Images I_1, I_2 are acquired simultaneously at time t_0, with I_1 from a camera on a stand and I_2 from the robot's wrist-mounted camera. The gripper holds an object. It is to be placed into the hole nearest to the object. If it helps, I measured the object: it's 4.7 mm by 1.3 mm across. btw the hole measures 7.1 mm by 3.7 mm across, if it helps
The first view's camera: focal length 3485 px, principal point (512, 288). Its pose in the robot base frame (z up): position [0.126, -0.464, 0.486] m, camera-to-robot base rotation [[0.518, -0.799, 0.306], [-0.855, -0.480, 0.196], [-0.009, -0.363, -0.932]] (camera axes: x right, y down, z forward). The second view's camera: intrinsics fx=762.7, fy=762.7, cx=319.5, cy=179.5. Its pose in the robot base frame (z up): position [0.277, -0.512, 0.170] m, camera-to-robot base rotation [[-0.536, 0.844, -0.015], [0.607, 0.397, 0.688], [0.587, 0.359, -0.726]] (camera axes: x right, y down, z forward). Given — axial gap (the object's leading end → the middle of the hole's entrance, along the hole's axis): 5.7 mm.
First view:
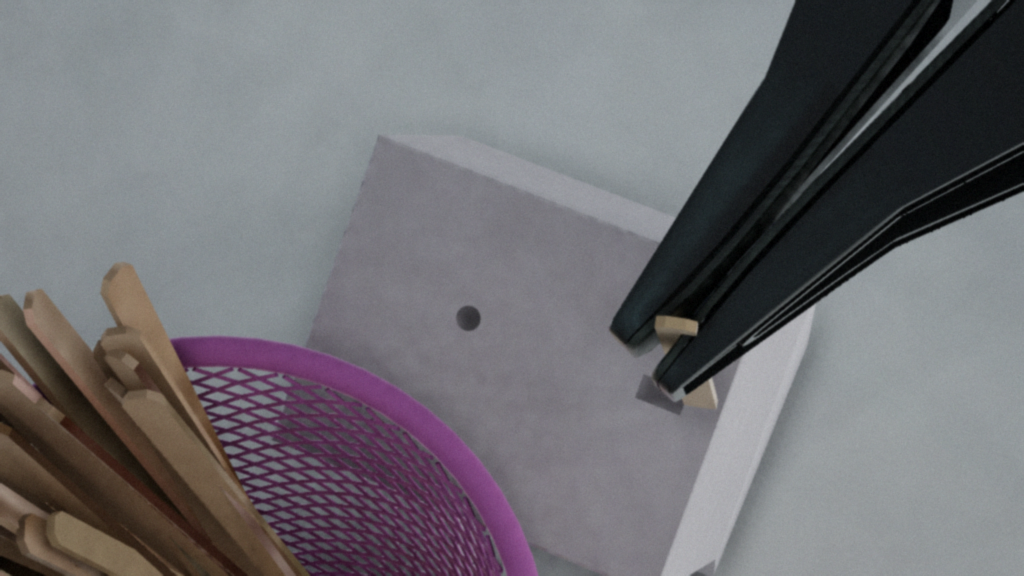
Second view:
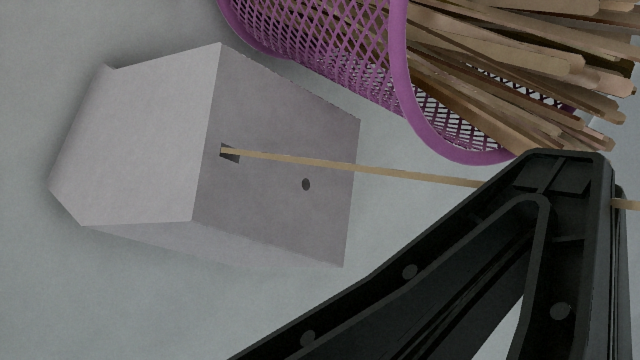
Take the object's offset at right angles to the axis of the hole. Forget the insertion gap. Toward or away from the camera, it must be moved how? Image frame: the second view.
Away from the camera

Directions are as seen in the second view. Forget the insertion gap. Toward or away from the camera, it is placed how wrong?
Too much toward the camera

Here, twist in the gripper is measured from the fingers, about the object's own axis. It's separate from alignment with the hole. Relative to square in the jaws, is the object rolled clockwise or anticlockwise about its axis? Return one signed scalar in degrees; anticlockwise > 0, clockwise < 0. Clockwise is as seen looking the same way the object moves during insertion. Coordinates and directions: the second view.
35

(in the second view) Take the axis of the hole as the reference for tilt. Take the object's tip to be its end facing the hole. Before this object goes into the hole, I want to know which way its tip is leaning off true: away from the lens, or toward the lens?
Away from the lens

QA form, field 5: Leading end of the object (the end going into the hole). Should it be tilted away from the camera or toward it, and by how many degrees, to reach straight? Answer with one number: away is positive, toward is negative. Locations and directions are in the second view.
-10°

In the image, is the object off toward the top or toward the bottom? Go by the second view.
Top

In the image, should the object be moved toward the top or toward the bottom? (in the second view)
Bottom

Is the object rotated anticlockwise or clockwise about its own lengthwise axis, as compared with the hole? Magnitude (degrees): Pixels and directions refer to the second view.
anticlockwise, 13 deg

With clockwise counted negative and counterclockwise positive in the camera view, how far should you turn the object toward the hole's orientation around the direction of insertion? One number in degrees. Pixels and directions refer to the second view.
-13°

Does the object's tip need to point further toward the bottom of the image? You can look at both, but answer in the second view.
Yes
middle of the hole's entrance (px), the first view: (661, 394)
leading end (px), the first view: (701, 403)
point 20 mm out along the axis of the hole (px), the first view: (632, 404)
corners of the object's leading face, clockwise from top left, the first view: (685, 396), (718, 401), (716, 409), (684, 405)
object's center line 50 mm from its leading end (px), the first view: (690, 371)
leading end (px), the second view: (225, 150)
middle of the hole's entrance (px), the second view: (230, 153)
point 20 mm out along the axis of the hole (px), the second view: (286, 146)
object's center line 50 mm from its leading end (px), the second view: (364, 168)
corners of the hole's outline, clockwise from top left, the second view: (221, 142), (240, 150), (238, 163), (219, 156)
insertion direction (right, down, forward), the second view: [-0.77, 0.06, 0.64]
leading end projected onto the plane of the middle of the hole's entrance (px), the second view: (210, 152)
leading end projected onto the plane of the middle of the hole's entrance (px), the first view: (708, 400)

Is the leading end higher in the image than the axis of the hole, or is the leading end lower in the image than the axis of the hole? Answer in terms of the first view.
lower

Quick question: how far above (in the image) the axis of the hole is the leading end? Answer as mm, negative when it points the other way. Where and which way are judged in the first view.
-1
